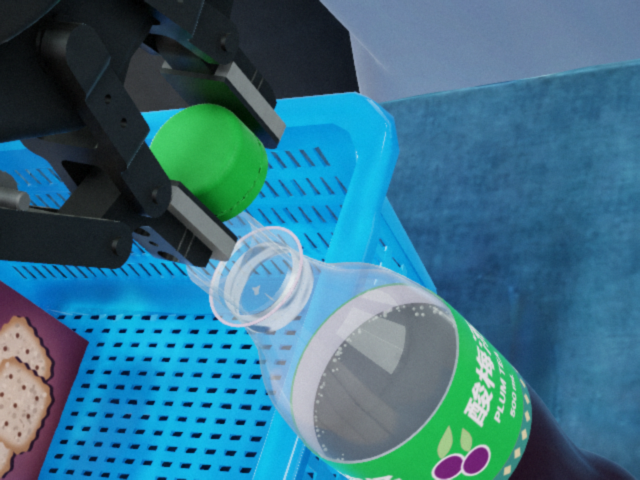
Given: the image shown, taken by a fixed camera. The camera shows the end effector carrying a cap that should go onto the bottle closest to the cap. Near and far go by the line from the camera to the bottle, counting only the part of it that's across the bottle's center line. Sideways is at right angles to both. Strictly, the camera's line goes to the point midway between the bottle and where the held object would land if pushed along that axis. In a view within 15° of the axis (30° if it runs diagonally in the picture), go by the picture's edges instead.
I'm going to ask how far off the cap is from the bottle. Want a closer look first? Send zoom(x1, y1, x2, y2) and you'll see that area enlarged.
zoom(80, 30, 370, 320)
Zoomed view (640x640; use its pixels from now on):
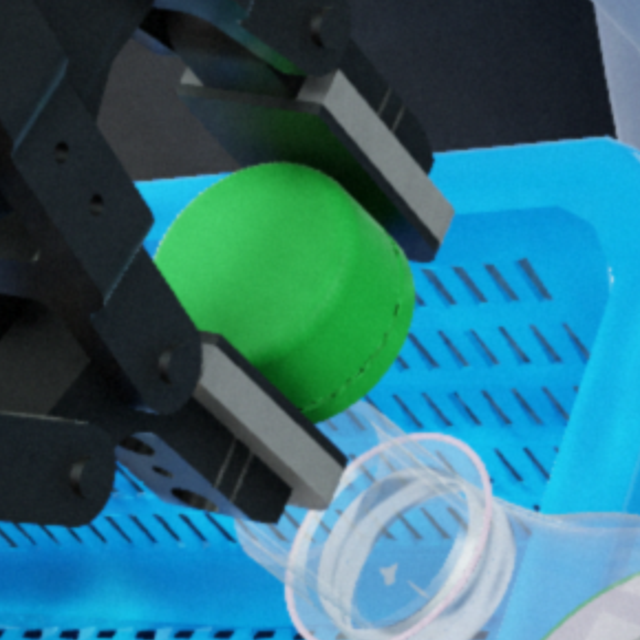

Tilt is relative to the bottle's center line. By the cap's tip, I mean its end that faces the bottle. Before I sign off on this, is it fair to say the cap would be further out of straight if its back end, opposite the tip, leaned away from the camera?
No

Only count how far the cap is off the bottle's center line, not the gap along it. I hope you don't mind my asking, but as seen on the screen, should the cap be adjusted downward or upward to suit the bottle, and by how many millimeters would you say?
Downward, 15.1 mm

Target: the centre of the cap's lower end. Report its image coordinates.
(307, 323)

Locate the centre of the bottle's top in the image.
(311, 481)

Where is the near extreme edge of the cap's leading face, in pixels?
(378, 383)

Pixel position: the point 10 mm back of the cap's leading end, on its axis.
(271, 286)

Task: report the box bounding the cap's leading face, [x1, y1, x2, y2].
[203, 219, 415, 430]

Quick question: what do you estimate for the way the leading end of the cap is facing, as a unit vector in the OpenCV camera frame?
[0.42, 0.44, 0.79]

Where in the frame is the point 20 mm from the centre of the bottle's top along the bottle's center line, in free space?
(215, 403)

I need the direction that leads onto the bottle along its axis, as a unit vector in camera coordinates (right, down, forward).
[0.56, 0.49, 0.67]

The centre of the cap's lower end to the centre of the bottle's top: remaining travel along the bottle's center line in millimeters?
11.3 mm

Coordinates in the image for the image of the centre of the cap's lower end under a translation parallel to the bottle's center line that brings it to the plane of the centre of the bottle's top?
(360, 368)

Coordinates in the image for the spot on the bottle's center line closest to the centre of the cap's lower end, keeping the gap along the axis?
(258, 437)

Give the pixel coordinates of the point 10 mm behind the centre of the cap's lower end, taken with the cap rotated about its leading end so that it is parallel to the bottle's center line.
(260, 283)
